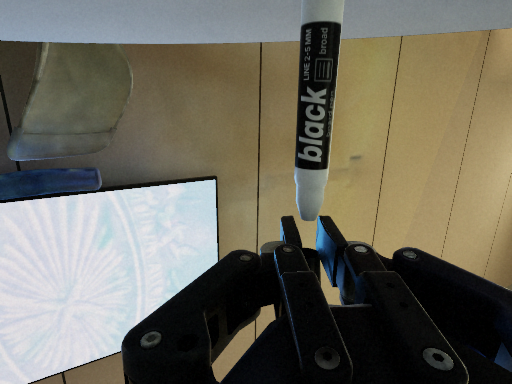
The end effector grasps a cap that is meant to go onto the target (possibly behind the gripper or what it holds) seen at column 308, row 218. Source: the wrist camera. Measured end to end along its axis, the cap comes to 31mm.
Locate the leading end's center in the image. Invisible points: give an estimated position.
[305, 252]
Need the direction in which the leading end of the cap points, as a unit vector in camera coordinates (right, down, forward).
[0.02, -0.98, -0.19]
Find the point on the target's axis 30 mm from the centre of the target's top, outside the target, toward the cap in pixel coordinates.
[304, 267]
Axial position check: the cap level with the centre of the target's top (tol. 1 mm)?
no
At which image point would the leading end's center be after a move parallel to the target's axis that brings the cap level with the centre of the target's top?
[308, 220]
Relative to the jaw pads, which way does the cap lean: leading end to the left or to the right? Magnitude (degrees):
Can't tell exactly from this view: somewhere between 18° left and 16° right. I'd look again from closer, or from another side.
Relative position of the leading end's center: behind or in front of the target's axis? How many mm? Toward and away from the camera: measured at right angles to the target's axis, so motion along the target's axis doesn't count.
in front, 3 mm
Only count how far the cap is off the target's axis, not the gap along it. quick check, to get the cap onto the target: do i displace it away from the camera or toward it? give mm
away from the camera, 3 mm
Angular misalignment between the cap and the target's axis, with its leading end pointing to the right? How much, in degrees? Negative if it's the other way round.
-1
